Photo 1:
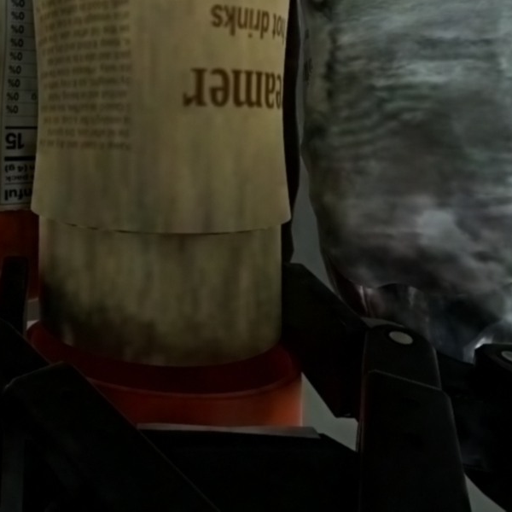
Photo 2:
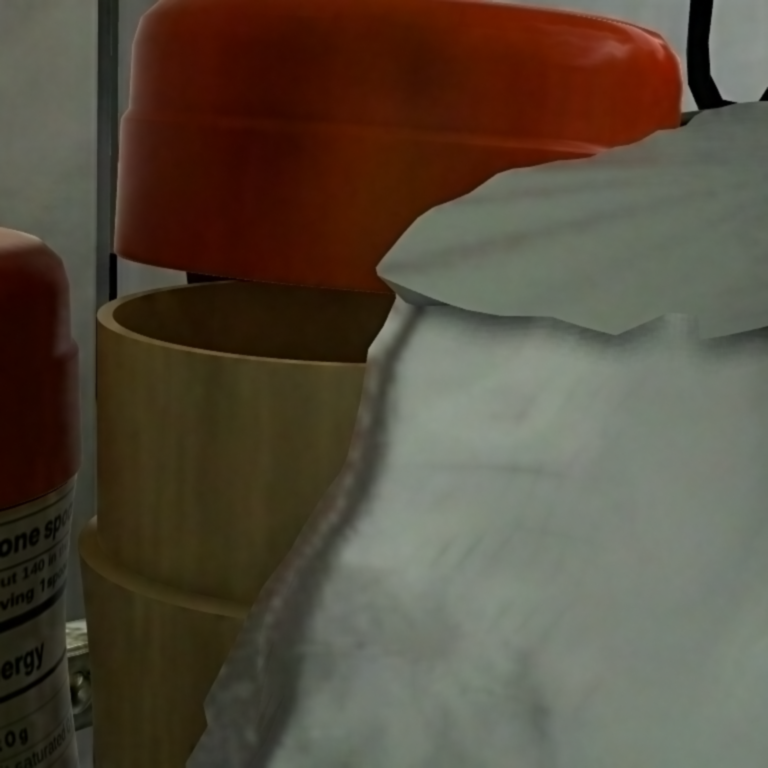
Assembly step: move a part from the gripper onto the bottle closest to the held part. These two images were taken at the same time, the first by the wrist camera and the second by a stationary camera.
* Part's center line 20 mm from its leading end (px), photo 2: (404, 123)
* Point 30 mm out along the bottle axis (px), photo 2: (368, 86)
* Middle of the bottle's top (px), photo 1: (156, 313)
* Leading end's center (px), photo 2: (393, 273)
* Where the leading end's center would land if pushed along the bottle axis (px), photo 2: (392, 311)

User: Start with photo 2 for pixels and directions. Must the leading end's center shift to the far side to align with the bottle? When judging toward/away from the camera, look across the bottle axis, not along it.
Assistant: No

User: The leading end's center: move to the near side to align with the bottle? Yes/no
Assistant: Yes
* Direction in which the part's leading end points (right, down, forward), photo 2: [-0.07, 0.99, 0.13]
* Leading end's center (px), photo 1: (156, 340)

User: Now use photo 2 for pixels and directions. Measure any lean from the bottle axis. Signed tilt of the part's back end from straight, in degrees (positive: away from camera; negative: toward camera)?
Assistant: +4°

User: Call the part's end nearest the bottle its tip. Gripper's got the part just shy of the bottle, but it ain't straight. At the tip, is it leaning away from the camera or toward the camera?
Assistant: Toward
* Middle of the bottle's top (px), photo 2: (360, 316)

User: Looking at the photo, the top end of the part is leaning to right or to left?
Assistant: right

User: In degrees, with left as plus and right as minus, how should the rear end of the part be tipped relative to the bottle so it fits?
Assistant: +2°
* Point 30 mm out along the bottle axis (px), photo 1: (156, 419)
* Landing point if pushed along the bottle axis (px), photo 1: (156, 321)
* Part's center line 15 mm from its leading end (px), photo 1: (155, 397)

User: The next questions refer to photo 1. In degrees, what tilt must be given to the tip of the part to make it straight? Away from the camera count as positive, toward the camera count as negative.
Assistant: -5°

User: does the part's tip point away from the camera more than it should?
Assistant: yes
